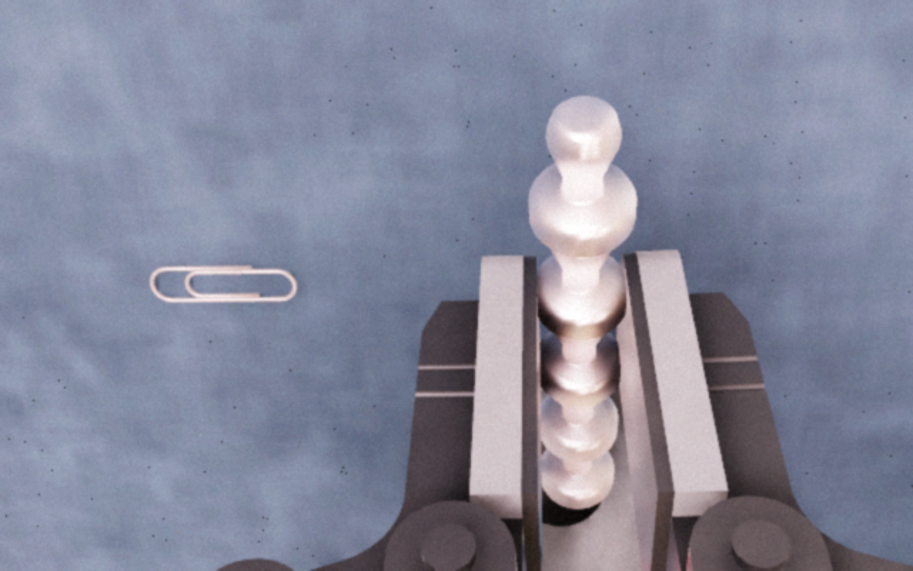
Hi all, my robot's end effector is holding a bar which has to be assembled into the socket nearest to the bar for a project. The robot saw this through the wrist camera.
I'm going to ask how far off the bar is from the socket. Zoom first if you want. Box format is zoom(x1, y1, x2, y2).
zoom(440, 270, 730, 560)
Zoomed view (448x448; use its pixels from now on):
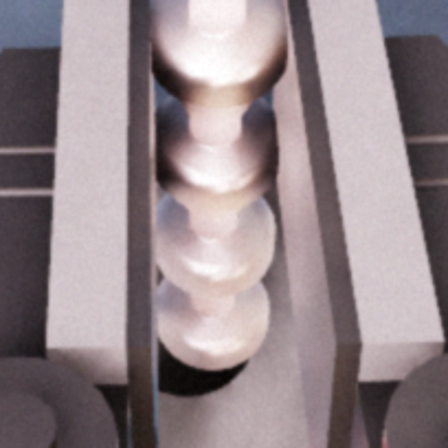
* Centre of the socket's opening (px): (186, 327)
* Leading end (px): (211, 321)
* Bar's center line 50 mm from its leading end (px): (216, 32)
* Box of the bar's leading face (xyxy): [155, 271, 267, 372]
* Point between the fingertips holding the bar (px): (218, 117)
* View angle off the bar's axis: 26°
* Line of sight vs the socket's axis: 18°
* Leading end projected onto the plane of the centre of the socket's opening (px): (212, 327)
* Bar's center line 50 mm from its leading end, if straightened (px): (183, 117)
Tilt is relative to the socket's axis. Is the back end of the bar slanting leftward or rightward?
It slants rightward.
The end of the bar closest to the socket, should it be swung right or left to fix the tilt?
It should be swung right.
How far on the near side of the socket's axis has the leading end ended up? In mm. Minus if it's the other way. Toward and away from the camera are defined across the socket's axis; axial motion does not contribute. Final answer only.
0
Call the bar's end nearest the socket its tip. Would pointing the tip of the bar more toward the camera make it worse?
Yes
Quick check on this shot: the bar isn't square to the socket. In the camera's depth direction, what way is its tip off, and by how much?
Toward the camera, 8°
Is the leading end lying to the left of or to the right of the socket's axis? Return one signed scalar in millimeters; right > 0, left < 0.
3
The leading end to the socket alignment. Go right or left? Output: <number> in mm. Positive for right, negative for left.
-3
